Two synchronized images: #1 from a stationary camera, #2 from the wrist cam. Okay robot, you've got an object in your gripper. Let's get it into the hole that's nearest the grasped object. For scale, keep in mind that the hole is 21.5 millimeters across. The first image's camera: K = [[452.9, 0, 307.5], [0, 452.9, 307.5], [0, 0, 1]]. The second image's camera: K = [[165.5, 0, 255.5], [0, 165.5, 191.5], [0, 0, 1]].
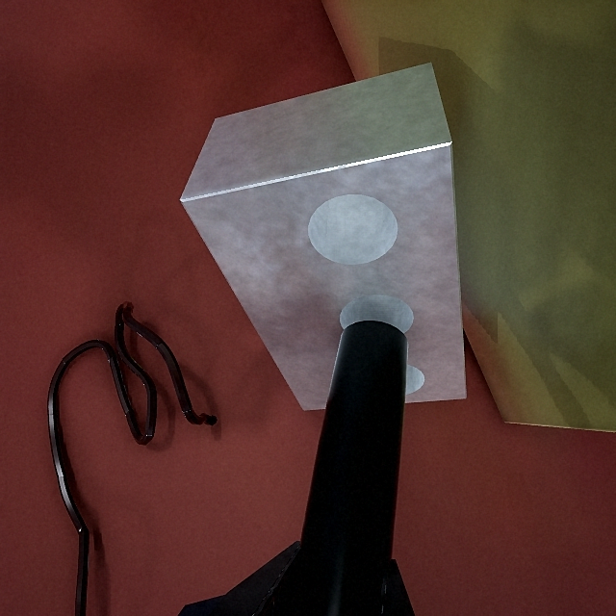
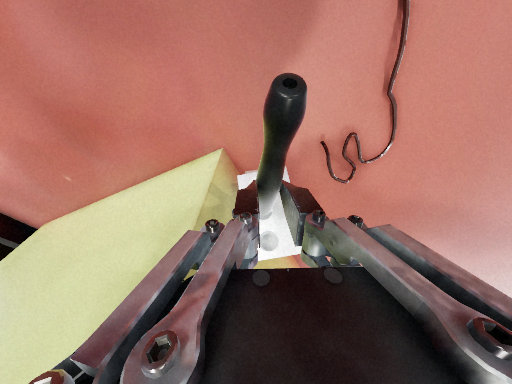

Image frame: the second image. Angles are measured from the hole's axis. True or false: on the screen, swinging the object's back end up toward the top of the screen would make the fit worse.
True

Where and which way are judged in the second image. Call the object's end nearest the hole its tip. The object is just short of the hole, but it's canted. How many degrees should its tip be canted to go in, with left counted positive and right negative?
-7.4°

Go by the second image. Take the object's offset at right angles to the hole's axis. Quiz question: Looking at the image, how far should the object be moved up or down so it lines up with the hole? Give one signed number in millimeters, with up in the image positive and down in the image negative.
-3.0 mm

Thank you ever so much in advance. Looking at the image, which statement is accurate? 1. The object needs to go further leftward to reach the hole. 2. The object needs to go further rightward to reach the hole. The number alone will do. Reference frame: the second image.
1

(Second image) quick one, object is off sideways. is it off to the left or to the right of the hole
to the right
